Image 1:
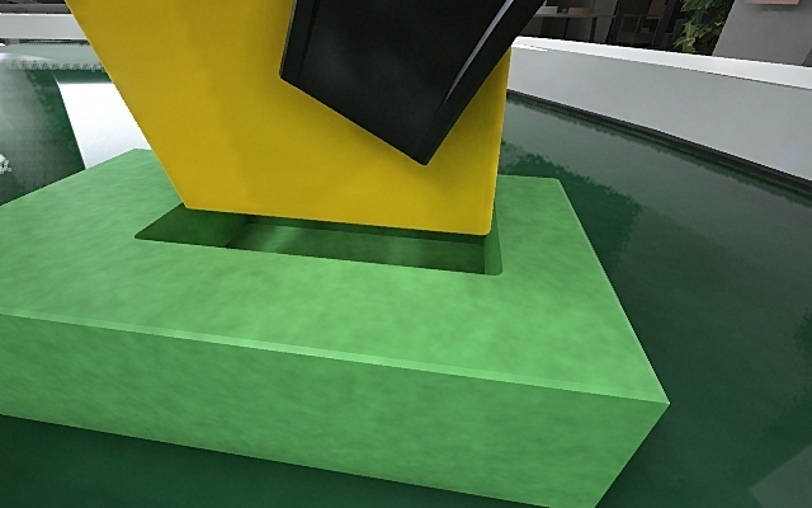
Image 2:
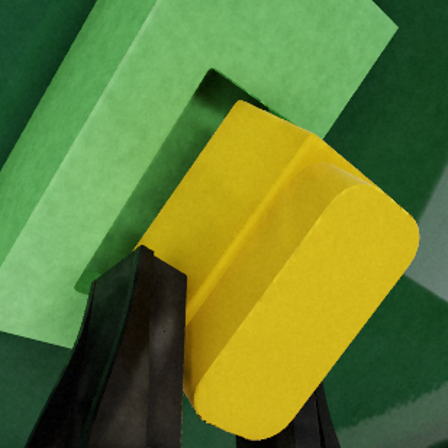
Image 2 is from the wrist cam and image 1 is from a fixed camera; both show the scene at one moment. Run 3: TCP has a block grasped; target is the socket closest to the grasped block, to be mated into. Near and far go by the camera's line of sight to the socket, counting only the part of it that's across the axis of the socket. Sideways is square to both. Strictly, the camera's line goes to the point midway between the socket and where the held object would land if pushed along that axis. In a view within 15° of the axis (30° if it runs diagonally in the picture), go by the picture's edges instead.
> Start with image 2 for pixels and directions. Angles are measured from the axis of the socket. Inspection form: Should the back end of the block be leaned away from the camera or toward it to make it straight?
The back end should be leaned 10° away from the camera.
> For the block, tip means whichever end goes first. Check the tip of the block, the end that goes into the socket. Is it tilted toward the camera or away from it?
Away from it
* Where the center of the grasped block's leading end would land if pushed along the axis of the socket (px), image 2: (205, 219)
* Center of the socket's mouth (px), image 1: (336, 209)
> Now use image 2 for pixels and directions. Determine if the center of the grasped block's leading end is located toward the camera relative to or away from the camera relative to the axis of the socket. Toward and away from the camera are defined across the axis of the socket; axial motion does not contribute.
Away
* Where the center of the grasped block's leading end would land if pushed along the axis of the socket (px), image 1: (350, 196)
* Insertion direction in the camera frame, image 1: [-0.02, 0.82, 0.57]
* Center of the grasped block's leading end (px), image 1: (348, 178)
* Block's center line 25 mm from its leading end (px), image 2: (250, 263)
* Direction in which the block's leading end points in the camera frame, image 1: [0.07, 0.73, 0.68]
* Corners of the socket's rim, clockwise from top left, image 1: (129, 238), (233, 167), (493, 186), (503, 276)
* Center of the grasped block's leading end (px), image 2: (212, 226)
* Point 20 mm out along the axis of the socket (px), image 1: (326, 112)
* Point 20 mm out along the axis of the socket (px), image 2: (224, 242)
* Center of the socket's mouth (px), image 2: (190, 207)
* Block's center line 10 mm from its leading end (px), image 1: (340, 135)
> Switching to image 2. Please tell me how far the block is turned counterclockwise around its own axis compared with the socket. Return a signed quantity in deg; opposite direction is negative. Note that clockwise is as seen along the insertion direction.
-5
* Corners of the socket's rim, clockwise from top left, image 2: (211, 65), (302, 129), (173, 322), (71, 289)
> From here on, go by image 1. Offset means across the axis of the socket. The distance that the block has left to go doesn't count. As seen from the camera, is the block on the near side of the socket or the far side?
far
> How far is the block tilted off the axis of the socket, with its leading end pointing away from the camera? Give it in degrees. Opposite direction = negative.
7
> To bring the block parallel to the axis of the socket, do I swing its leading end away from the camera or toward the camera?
Toward
